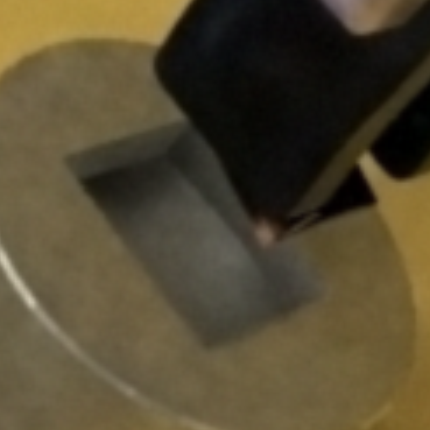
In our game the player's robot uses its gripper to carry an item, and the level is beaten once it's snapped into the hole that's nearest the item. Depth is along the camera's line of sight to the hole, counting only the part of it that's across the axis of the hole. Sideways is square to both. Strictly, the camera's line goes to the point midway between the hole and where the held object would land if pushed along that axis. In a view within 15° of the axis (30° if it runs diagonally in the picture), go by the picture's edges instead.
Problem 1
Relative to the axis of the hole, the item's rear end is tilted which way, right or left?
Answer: right
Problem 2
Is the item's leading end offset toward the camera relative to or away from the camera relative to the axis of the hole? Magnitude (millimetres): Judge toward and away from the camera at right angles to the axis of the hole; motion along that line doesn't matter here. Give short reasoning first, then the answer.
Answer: Leading end at (271, 142), hole at (201, 226)
Gap along the axis ≈ 14.1 mm
Pushed straight in, it lands at (204, 223)
Its miss has a component of 4.0 px away from the camera
Scale that way ≈ 5.86 px/mm
Offset = 4.0 / 5.86 = 0.7 mm
Answer: 0.7 mm away
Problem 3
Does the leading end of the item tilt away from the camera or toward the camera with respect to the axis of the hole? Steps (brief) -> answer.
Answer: If it were straight, the item would be seen about 54° from end-on
It's seen about 49° from end-on
Its rear end leans 54 - 49 = 5° toward the camera, so its leading end points away from the camera
Answer: away
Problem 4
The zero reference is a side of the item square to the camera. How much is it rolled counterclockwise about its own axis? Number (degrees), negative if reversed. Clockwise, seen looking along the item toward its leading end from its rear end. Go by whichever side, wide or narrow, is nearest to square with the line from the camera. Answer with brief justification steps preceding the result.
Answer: Across its leading end, its midline runs from (223, 56) to (319, 231)
Square to the camera, that would run from (208, 63) to (334, 222)
So it's rolled about 14° clockwise
Answer: -14
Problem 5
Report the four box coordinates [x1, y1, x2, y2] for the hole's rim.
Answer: [59, 114, 339, 350]
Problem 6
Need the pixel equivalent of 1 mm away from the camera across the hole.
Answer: 5.9
